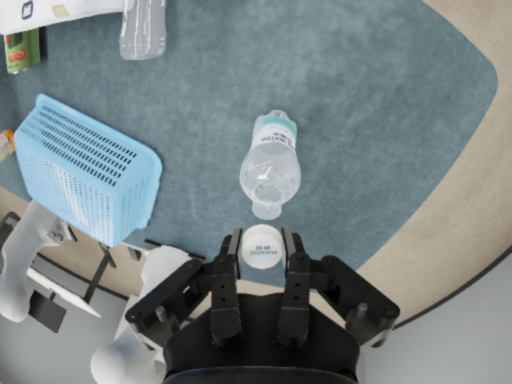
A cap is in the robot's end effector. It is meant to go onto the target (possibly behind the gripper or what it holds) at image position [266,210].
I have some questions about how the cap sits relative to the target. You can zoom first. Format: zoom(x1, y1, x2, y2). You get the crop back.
zoom(210, 180, 310, 280)
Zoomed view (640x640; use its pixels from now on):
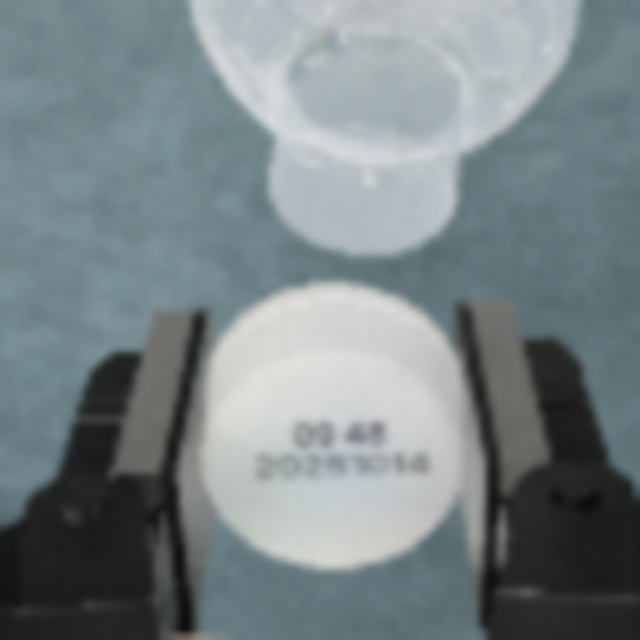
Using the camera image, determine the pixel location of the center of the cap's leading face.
[334, 397]
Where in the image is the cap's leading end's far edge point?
[324, 502]
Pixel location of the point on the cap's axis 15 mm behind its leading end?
[333, 470]
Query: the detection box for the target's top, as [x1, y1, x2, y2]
[268, 124, 456, 255]
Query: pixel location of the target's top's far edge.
[354, 254]
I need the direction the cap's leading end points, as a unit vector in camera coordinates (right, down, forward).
[0.03, -0.33, 0.94]
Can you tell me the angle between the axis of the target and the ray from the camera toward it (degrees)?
46 degrees
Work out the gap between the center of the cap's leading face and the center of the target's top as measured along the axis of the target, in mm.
33.5 mm
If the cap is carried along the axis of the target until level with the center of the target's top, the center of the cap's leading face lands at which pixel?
[358, 193]
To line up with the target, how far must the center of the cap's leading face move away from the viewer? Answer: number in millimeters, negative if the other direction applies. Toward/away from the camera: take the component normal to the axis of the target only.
-0.3
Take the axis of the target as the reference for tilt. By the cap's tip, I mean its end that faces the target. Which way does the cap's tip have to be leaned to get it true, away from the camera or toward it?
Toward
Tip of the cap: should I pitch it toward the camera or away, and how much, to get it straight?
Toward, 23°
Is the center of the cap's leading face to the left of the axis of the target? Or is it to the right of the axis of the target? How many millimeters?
left, 0.5 mm
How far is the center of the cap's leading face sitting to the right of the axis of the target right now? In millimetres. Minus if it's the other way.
-0.5
